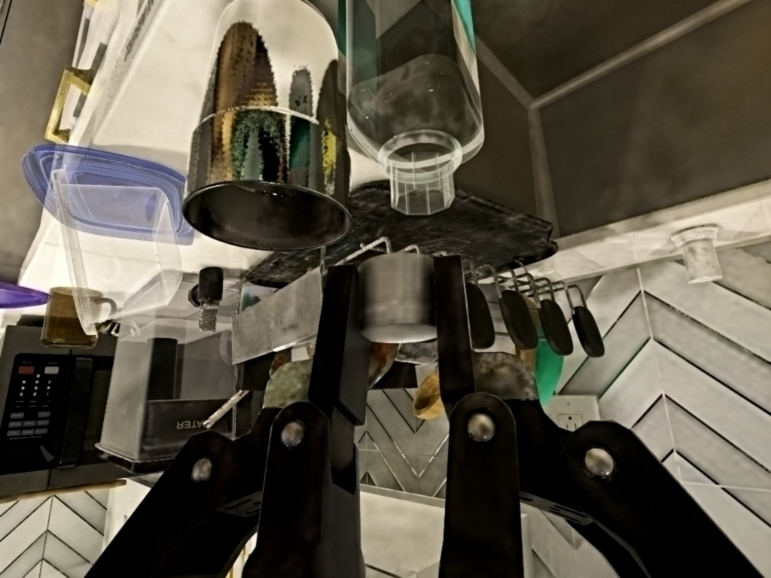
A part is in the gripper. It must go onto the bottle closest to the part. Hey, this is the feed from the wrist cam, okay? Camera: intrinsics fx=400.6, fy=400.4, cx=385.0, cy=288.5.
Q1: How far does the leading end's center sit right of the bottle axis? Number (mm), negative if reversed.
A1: -7.6
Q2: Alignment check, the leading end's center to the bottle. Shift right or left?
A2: Right
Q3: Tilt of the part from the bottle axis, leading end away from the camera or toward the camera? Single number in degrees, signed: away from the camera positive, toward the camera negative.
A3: 4.9
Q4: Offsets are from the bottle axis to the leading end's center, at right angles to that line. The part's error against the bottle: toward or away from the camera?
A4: Away
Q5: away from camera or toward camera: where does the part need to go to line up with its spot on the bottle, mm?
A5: toward camera, 4.1 mm
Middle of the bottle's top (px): [422, 202]
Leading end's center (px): [398, 269]
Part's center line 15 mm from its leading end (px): [400, 320]
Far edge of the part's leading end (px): [400, 283]
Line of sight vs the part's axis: 67.6 deg
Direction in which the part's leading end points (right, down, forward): [-0.03, -0.94, 0.34]
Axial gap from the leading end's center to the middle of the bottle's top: 18.0 mm
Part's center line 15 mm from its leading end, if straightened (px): [400, 321]
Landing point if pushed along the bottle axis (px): [396, 210]
